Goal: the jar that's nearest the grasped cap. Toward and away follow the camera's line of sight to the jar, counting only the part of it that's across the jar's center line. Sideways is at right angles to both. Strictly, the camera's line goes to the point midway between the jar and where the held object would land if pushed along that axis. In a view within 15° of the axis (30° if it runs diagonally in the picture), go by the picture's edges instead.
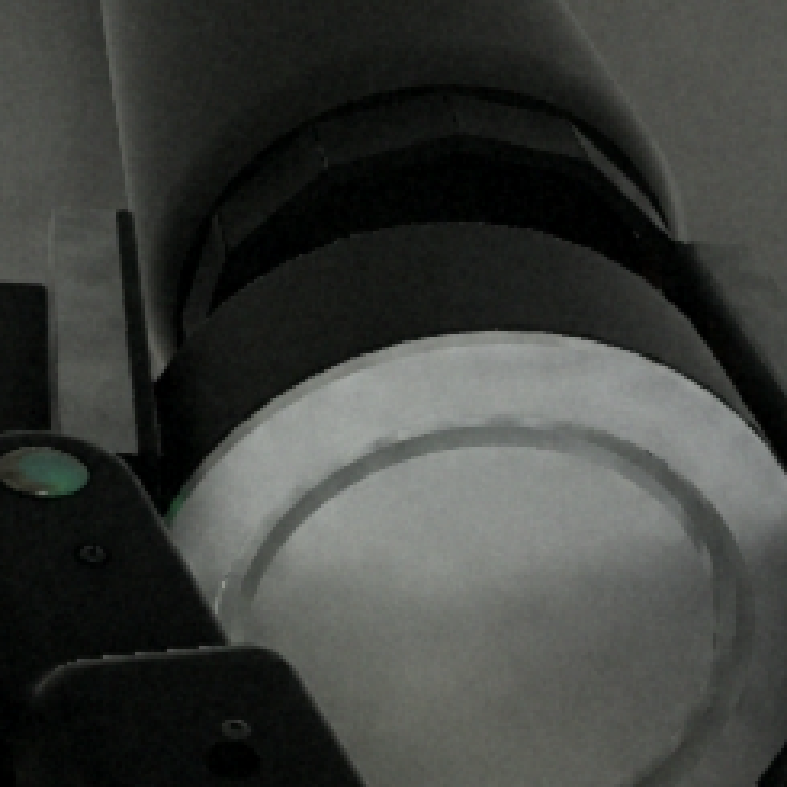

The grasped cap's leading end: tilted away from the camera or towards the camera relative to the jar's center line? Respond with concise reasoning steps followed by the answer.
Leading end at (427, 500)
10 mm back along its center line: (456, 585)
If it were straight, that would be at (457, 593)
The difference has a component of 7.5 px towards the camera
At about 12.71 px/mm, that's 7.5 / 12.71 = 0.6 mm
Its tail end leans asin(0.6 / 10) = 3° that way, so its leading end points away from the camera
Answer: Away
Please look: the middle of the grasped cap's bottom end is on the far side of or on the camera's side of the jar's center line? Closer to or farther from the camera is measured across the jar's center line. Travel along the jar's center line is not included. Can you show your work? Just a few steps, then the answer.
Leading end at (427, 500), jar at (441, 359)
Gap along the axis ≈ 12.8 mm
Pushed straight on, it lands at (394, 398)
Its miss has a component of 22.9 px away from the camera
Scale that way ≈ 11.68 px/mm
Offset = 22.9 / 11.68 = 2.0 mm
Answer: Far side
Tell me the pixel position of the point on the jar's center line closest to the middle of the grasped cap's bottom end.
(478, 460)
